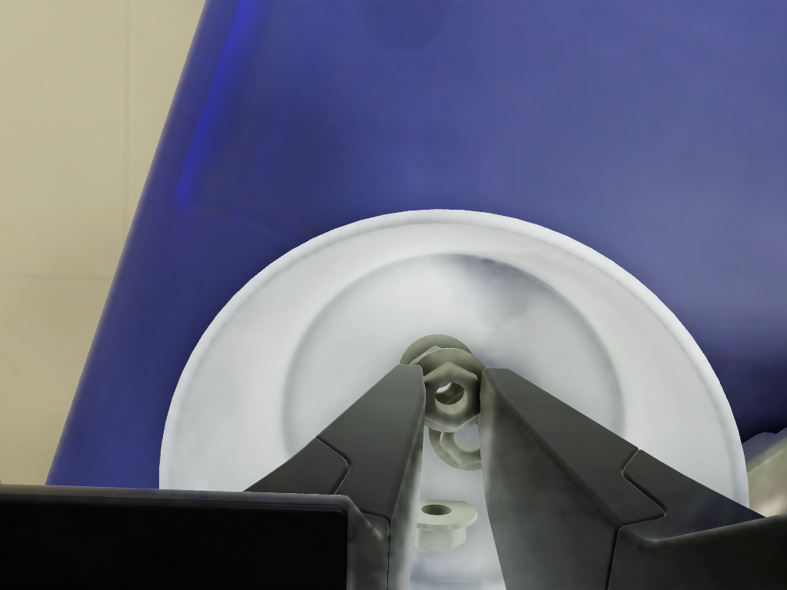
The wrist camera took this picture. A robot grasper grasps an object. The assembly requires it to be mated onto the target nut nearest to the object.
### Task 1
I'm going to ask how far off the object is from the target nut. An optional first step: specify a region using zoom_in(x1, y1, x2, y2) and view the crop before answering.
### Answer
zoom_in(380, 320, 510, 450)
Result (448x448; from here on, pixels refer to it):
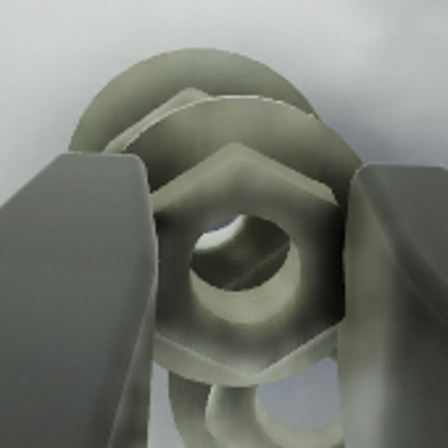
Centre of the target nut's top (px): (197, 199)
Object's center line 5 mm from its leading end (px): (245, 269)
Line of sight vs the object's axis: 17 degrees
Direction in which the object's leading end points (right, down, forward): [0.00, -0.15, 0.99]

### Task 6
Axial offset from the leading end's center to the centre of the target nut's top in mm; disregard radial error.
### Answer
Unclear when looking along the axis: probably 0 to 10 mm. A look from the side would settle it.
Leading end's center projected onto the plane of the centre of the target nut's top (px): (237, 223)

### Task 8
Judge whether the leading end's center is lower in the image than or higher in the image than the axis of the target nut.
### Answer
Lower

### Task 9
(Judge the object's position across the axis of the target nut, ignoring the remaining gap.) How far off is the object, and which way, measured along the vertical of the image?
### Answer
1.1 mm toward the bottom

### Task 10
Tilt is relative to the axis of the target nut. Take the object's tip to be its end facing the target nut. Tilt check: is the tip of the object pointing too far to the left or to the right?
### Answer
left

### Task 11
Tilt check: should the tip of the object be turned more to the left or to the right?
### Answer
right

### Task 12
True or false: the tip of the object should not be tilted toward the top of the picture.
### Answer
True

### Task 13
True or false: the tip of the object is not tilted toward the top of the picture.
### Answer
False
